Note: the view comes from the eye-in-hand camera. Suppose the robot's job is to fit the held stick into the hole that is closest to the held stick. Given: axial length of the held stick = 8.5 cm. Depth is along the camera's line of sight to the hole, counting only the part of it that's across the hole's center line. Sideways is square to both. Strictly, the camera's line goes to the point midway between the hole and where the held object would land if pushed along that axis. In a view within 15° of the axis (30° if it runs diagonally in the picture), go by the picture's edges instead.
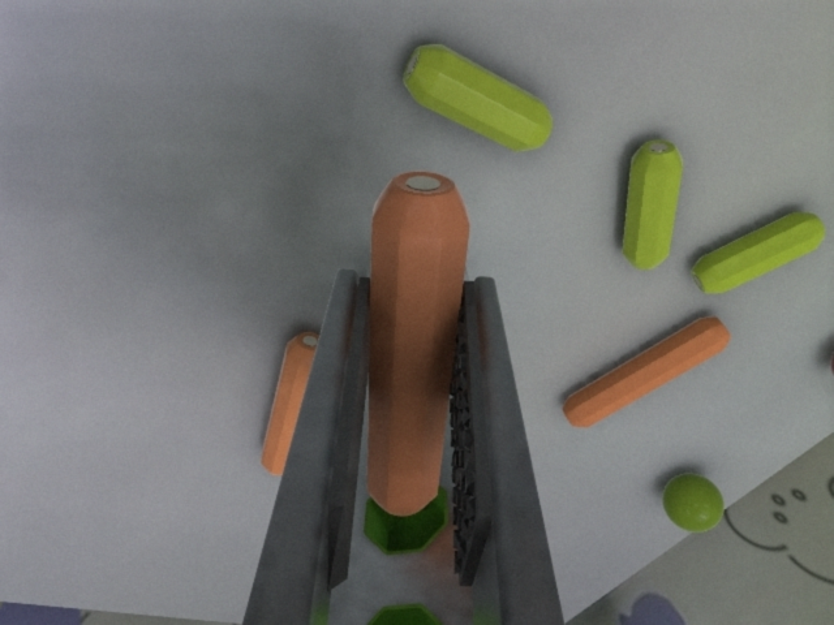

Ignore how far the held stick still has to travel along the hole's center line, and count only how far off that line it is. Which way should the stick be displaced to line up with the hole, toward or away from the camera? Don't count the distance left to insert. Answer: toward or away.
toward
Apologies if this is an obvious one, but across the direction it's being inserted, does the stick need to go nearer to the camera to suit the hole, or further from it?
nearer
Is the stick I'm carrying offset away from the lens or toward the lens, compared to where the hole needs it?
It's offset away from the lens.
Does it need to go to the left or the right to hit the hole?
left
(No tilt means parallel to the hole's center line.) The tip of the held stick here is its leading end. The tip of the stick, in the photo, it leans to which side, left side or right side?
left
